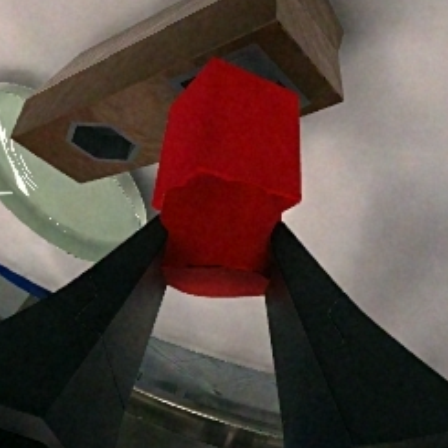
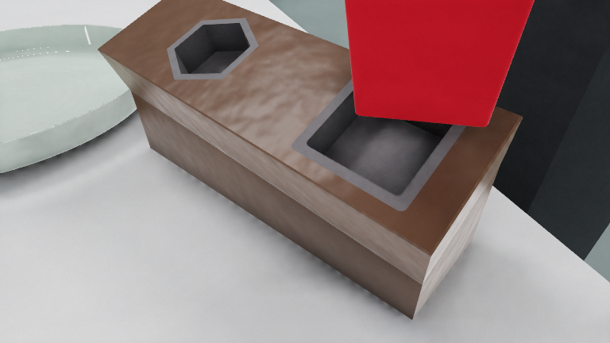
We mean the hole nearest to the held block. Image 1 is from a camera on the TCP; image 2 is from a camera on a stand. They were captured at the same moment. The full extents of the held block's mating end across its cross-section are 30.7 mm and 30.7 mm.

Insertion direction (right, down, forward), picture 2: [0.18, 0.52, 0.83]
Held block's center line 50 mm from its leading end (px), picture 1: [219, 252]
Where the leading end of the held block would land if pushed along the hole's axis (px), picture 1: [235, 69]
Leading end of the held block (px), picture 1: [232, 101]
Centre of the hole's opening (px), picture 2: [380, 129]
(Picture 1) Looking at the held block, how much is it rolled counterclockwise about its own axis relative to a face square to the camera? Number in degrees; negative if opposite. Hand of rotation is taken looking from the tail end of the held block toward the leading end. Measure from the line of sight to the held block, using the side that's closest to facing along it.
-28.0
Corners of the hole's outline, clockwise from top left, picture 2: [366, 75], [460, 114], [398, 197], [304, 144]
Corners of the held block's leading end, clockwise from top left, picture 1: [213, 55], [300, 94], [247, 138], [168, 107]
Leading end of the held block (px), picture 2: [425, 75]
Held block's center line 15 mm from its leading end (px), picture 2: [431, 25]
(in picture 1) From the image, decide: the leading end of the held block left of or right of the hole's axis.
Left
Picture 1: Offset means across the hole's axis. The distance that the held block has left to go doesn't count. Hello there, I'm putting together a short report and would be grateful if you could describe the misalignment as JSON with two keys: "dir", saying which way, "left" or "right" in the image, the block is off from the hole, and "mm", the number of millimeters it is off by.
{"dir": "left", "mm": 2.4}
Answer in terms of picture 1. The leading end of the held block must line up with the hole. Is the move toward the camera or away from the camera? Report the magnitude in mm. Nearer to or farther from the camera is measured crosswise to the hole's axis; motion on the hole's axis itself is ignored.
Away, 12.8 mm
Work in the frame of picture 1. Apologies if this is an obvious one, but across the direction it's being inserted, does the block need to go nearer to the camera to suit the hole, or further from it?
further
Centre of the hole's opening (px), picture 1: [240, 93]
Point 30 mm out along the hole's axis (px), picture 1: [234, 166]
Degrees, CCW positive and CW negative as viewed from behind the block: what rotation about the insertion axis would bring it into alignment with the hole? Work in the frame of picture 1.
-23.9°
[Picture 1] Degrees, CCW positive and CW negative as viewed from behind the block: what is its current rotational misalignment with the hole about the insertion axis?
23.9°
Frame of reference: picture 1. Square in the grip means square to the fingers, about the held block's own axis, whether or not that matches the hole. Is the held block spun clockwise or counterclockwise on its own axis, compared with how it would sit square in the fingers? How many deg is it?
Clockwise, 28.7 degrees
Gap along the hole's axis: 13.8 mm
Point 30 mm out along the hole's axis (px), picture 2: [379, 45]
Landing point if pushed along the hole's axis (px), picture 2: [420, 110]
